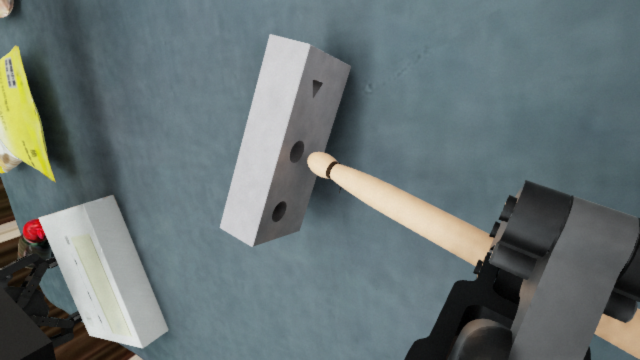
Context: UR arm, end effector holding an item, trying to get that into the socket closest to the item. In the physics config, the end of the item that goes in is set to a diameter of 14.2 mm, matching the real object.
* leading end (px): [309, 157]
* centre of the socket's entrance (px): [297, 151]
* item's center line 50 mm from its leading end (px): [373, 191]
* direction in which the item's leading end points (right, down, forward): [-0.71, -0.41, 0.58]
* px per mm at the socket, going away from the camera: 0.8
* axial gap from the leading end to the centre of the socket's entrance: 11.7 mm
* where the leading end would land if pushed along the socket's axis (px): [294, 151]

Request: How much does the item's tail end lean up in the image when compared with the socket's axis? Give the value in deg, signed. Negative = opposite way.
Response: -4

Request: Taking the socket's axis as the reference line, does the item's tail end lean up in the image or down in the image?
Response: down

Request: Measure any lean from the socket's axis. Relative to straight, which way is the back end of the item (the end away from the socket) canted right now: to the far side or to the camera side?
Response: Camera side

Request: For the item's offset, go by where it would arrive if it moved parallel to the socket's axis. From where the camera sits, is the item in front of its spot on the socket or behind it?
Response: in front

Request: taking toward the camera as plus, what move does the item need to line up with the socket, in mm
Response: -2.8 mm
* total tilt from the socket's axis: 11°
